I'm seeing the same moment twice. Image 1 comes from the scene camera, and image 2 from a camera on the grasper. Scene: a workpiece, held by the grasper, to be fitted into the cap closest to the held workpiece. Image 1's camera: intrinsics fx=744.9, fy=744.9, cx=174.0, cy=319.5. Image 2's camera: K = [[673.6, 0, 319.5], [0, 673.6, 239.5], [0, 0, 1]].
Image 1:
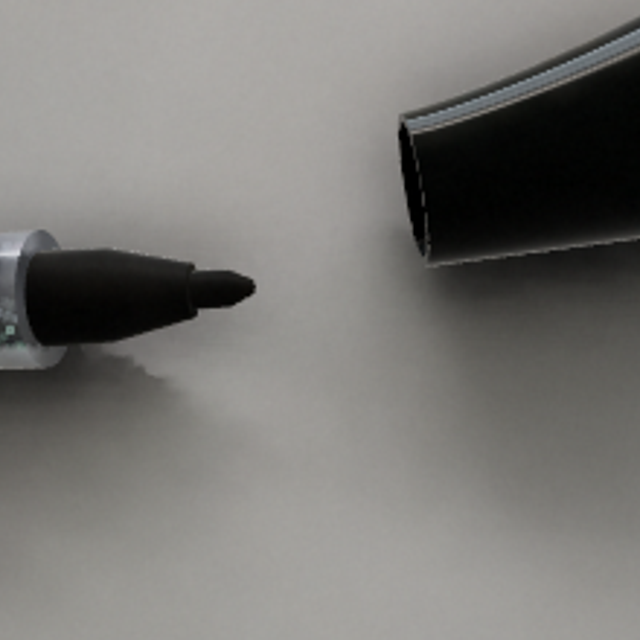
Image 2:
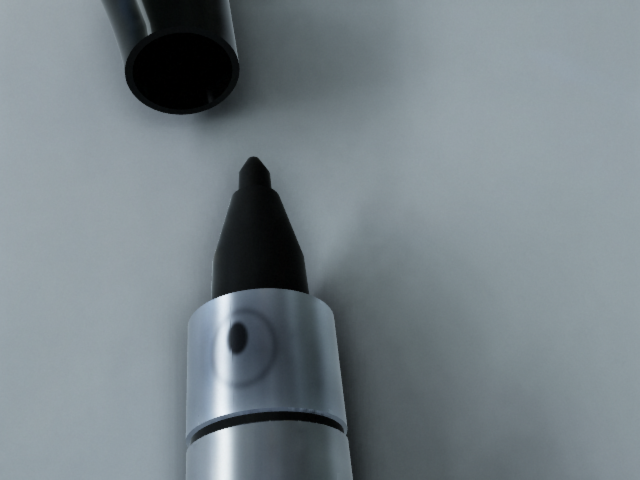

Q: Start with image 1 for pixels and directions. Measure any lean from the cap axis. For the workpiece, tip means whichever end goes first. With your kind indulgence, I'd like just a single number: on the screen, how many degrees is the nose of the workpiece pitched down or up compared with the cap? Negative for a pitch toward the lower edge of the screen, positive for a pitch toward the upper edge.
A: -7°
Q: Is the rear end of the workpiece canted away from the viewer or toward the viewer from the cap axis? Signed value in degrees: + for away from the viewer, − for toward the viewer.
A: 2
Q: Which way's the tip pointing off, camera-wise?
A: Toward the camera.
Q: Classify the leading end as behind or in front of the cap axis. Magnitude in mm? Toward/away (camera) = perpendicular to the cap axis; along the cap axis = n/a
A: In front, 1.9 mm
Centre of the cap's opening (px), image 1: (413, 190)
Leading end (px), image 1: (256, 286)
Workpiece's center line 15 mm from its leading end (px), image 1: (120, 294)
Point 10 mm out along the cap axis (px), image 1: (314, 210)
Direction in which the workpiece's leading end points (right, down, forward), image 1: [0.97, -0.05, -0.25]
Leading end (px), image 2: (253, 158)
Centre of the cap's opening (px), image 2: (183, 73)
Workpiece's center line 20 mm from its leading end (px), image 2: (260, 295)
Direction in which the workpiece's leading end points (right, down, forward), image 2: [-0.10, -0.82, 0.57]
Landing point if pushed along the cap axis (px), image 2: (233, 68)
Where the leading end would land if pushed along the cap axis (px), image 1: (426, 255)
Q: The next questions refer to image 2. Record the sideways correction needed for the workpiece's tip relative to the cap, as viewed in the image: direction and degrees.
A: Left, 7°
